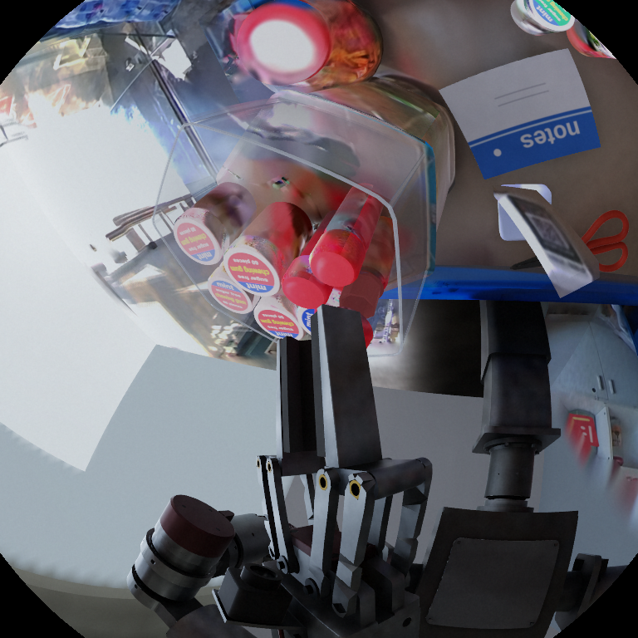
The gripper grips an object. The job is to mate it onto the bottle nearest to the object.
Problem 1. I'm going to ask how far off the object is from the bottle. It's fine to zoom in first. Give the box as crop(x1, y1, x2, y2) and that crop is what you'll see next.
crop(310, 270, 410, 370)
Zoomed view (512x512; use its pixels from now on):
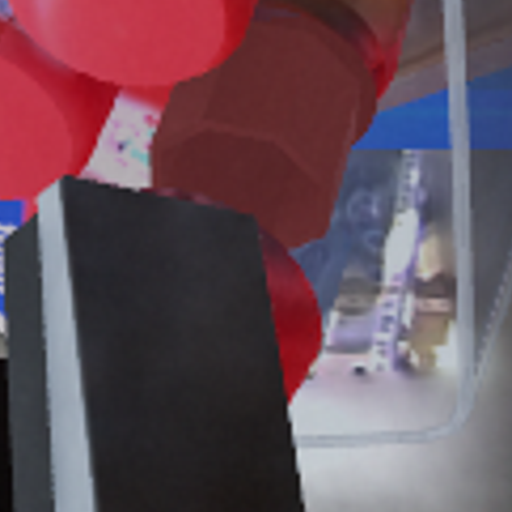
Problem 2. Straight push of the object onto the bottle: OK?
No. Tilt the object's back end 11 degrees right and 7 degrees away from the camera, pivoting on its leading end. Shift the object 2.3 mm away from the camera. Then slide it straight on.
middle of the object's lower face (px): [201, 293]
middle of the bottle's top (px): [238, 191]
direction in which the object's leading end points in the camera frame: [0.50, -0.61, 0.61]
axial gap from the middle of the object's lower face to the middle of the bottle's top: 17.1 mm
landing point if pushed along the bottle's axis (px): [241, 179]
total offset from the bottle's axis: 2.3 mm
